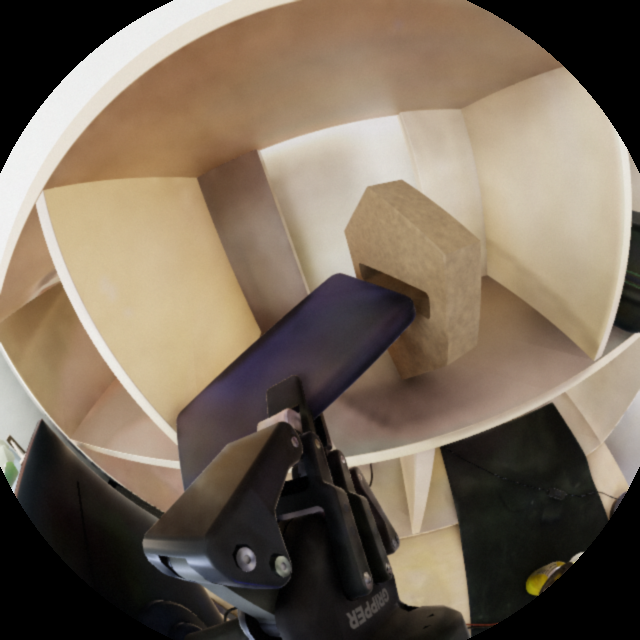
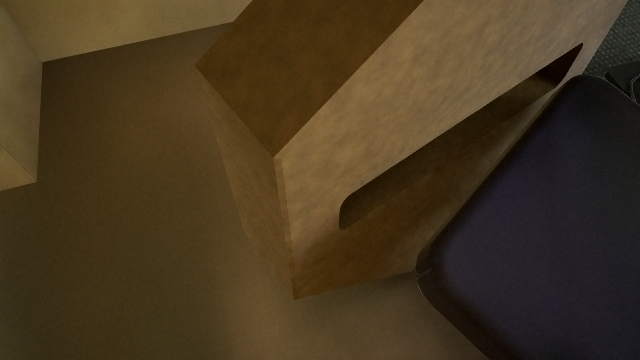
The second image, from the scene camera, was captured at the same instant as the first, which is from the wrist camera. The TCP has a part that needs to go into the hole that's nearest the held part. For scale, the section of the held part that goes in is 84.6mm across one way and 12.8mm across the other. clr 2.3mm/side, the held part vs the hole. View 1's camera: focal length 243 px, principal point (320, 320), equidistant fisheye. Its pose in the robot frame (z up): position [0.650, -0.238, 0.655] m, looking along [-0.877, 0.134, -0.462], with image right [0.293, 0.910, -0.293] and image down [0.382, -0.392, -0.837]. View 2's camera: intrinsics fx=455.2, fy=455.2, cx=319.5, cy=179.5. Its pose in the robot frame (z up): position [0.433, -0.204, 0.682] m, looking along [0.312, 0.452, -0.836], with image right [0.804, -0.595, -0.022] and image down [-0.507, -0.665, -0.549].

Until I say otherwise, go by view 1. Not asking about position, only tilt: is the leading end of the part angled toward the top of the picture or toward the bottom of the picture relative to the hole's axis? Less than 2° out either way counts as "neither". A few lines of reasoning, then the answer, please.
Leading end at (373, 287)
50 mm back along its center line: (319, 336)
If it were straight, that would be at (305, 315)
The difference has a component of 24.6 px toward the bottom of the picture
At about 1.56 px/mm, that's 24.6 / 1.56 = 15.8 mm
Its back end leans asin(15.8 / 50) = 18° that way, so its leading end points toward the top of the picture
=> up
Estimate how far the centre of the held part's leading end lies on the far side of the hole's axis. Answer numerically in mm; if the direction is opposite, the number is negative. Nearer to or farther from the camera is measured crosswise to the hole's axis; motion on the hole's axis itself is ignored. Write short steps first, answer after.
View 1: leading end at (373, 287), hole at (388, 284)
View 2: leading end at (501, 155), hole at (470, 130)
Let g be the gap along the axis, d the offset away from view 1's camera, and s the offset downward in view 1
s ≈ -2.6 mm
In view 1 it looks 10.3 mm out along the axis: 0.9 g + 0.43 d = 10.3
In view 2 it looks -0.2 mm across the axis (down is positive): 0.97 d + 0.22 s = -0.2
Solving: g = 11.3 mm, d = 0.4 mm
=> 0.4
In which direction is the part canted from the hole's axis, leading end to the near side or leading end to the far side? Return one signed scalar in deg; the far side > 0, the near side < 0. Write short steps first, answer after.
If it were straight, the part would be seen about 68° from end-on
It's seen about 66° from end-on
Its back end leans 68 - 66 = 2° to the near side, so its leading end points to the far side
=> 2
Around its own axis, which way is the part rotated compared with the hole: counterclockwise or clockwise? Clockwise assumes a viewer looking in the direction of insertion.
clockwise
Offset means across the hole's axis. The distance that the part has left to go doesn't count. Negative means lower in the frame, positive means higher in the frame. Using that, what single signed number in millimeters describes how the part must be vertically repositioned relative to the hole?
-2.6 mm
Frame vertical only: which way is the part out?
Toward the top
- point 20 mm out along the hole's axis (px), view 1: (363, 295)
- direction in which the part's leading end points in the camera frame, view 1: [0.73, -0.66, 0.17]
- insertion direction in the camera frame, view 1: [0.91, -0.39, 0.13]
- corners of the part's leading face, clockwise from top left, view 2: (551, 91), (579, 67), (427, 249), (406, 264)
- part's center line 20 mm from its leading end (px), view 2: (565, 210)
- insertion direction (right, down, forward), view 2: [-0.59, -0.66, 0.45]
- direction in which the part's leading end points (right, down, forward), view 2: [-0.72, -0.68, 0.15]
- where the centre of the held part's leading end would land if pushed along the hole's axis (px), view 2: (468, 128)
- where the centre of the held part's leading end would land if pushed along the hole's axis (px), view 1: (386, 281)
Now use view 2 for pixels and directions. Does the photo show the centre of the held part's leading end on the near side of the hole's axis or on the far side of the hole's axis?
near side
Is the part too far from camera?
No
